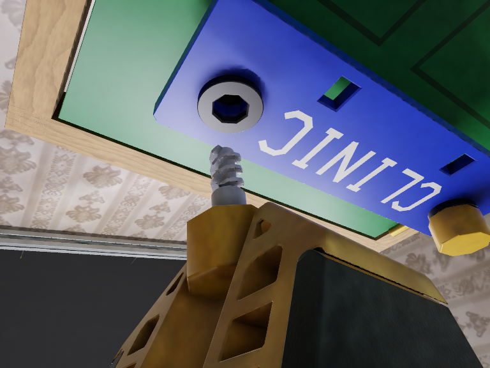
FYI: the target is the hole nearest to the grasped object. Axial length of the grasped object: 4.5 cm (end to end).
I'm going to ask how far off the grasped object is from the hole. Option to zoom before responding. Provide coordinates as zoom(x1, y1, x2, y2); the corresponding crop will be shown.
zoom(110, 40, 310, 240)
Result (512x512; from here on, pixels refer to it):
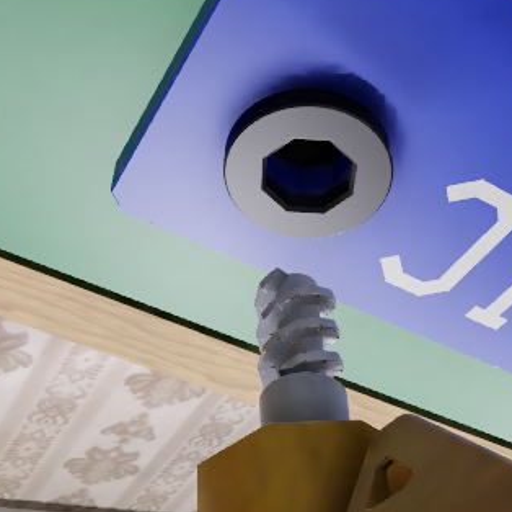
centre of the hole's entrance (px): (308, 177)
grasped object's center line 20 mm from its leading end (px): (304, 416)
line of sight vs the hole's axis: 39.5 degrees
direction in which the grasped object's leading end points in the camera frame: [-0.09, -0.80, 0.59]
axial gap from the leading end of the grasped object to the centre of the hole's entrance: 2.0 cm
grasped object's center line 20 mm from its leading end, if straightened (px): (294, 413)
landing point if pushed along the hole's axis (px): (294, 187)
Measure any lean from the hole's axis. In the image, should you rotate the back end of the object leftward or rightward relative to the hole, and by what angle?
Leftward, 3.4°
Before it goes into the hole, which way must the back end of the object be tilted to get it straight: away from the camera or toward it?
The back end must be tilted 2.0° toward the camera.
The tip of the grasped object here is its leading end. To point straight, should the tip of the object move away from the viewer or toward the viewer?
away
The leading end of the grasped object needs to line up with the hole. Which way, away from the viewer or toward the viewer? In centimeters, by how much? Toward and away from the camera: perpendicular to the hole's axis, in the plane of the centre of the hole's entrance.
0.2 cm toward
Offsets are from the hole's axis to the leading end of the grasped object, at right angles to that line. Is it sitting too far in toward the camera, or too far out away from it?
Too far out away from it
